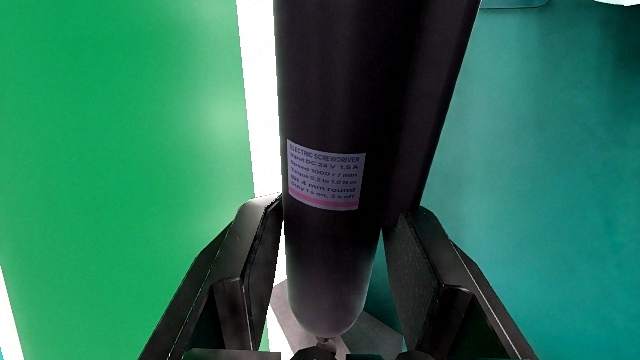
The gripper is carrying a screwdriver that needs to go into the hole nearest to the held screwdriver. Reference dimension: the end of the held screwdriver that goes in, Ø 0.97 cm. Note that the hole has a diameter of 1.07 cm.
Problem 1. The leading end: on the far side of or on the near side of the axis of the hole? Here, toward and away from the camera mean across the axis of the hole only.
Far side
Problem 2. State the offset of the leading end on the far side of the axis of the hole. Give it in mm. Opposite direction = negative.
6.7
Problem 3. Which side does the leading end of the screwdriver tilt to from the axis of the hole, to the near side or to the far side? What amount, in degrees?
1.2° to the near side
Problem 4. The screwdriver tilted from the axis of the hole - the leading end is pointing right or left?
Left
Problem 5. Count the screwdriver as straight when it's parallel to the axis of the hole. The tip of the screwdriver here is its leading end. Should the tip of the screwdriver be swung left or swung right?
It should be swung right.
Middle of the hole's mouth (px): [325, 349]
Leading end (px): [322, 334]
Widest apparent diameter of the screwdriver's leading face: 16 px
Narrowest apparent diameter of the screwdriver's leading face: 16 px
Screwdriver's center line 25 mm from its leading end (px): [325, 306]
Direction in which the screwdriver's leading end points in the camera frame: [-0.04, 0.83, 0.56]
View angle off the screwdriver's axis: 27.1°
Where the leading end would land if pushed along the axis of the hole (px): [323, 335]
